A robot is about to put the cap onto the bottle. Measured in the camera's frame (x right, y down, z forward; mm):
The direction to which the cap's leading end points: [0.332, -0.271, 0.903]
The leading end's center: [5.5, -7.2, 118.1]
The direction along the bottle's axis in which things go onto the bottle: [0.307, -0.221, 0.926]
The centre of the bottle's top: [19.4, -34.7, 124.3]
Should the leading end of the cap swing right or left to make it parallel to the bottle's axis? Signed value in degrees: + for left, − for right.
+2
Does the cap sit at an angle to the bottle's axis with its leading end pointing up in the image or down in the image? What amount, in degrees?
3° up
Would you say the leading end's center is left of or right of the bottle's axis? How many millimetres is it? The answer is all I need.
9 mm left
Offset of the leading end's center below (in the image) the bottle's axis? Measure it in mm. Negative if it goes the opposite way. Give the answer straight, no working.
+25
